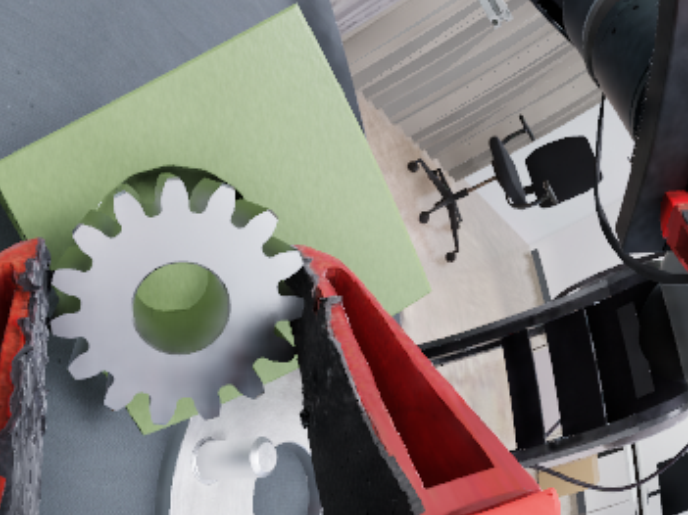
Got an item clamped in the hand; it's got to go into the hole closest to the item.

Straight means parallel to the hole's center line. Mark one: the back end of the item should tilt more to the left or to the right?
left
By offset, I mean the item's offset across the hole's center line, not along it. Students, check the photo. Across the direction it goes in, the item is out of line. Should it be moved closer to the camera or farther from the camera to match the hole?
Farther
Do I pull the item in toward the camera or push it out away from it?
Push it out away from the camera, 2.3 mm.
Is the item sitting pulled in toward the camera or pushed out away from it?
Pulled in toward the camera, 2.3 mm.
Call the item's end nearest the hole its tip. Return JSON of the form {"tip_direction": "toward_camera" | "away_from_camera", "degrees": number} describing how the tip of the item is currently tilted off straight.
{"tip_direction": "away_from_camera", "degrees": 7}
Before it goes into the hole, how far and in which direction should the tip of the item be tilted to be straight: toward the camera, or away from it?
7° toward the camera
